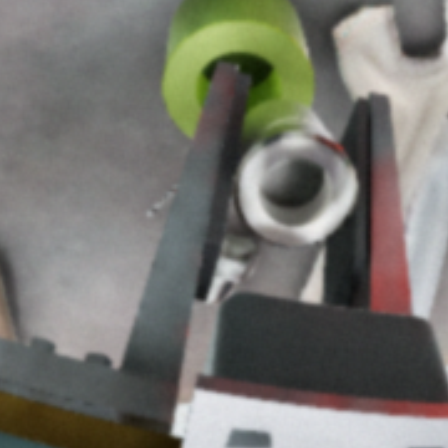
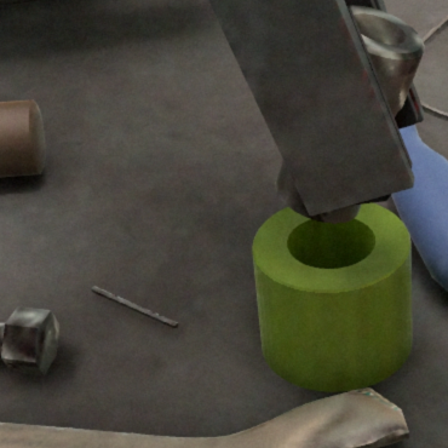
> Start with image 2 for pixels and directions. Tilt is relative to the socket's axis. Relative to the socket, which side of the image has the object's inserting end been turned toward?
Left

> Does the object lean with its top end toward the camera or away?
away

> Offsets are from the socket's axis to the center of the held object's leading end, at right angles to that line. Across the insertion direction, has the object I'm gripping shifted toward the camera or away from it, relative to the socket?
It has shifted toward the camera.

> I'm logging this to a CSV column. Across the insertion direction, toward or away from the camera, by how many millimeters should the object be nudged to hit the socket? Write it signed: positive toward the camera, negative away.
-9.2

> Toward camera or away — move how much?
9.2 mm away from the camera.

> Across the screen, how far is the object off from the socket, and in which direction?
2.7 mm to the left

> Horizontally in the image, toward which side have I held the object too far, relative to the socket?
The left.
